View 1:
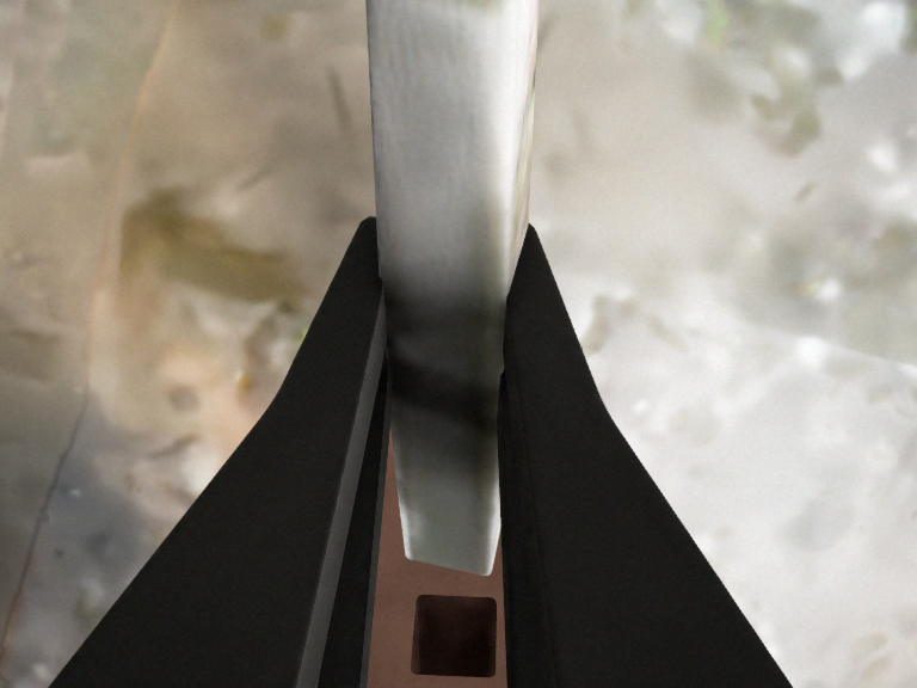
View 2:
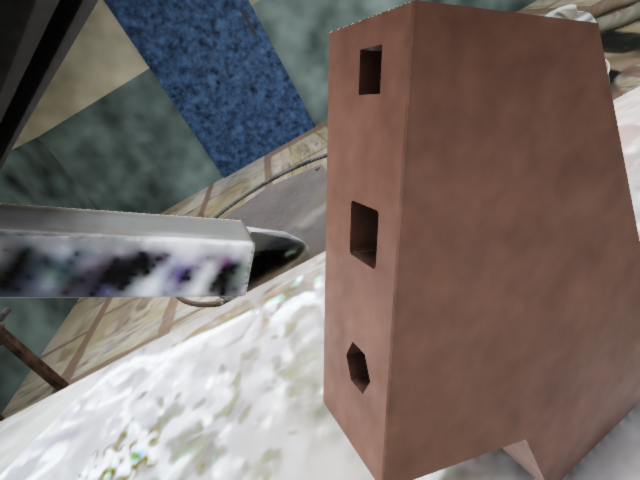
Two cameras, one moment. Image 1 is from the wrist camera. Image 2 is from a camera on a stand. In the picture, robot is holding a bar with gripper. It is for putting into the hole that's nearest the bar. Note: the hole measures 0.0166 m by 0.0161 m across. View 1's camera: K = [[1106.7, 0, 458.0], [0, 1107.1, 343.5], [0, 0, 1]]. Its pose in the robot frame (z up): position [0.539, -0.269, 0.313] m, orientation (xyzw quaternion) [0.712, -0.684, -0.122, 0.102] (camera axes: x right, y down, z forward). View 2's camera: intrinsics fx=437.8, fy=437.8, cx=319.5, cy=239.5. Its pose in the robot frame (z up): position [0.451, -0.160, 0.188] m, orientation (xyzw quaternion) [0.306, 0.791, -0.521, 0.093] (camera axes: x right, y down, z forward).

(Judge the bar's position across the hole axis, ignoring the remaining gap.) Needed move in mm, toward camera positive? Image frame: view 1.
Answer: 3.0 mm
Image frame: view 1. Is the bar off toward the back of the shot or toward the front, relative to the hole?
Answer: Toward the back
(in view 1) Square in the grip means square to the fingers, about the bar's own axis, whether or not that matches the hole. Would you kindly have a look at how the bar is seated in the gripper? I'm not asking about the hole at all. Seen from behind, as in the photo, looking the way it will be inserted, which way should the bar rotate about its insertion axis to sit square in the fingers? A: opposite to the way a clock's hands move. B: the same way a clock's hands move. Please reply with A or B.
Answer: A
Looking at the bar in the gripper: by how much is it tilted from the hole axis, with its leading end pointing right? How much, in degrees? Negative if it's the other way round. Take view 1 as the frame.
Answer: +1
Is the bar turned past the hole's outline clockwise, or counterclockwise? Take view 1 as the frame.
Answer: clockwise
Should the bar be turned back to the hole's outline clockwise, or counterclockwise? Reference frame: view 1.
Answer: counterclockwise
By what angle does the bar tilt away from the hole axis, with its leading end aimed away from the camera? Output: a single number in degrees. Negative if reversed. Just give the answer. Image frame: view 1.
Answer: +9
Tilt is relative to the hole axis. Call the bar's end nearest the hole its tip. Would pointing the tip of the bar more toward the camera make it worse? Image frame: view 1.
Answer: No
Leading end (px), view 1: (457, 528)
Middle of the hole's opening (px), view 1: (454, 635)
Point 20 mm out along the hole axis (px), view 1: (455, 584)
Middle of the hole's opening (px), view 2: (363, 233)
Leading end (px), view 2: (245, 257)
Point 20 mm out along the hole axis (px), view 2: (297, 240)
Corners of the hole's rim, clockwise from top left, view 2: (351, 200), (378, 211), (375, 270), (349, 253)
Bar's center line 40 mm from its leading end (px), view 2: (66, 252)
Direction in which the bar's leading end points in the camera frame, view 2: [0.91, 0.04, 0.42]
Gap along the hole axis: 34.2 mm
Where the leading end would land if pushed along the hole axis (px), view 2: (362, 244)
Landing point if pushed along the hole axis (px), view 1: (455, 620)
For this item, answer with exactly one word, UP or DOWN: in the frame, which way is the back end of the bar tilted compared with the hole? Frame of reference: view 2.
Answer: UP
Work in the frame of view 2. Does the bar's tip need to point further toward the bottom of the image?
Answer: No
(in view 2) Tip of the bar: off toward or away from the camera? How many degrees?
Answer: Away, 3°
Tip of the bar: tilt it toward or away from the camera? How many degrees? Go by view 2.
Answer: Toward, 3°
